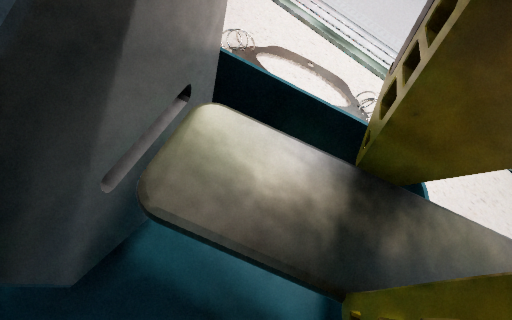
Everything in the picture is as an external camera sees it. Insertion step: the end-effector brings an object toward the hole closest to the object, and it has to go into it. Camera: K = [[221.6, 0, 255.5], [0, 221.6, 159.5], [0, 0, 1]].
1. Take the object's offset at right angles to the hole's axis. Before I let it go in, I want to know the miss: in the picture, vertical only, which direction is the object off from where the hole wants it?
Down

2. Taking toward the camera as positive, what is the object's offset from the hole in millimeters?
4.4 mm

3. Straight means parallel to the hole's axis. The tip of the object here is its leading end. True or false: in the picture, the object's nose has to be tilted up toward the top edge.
True
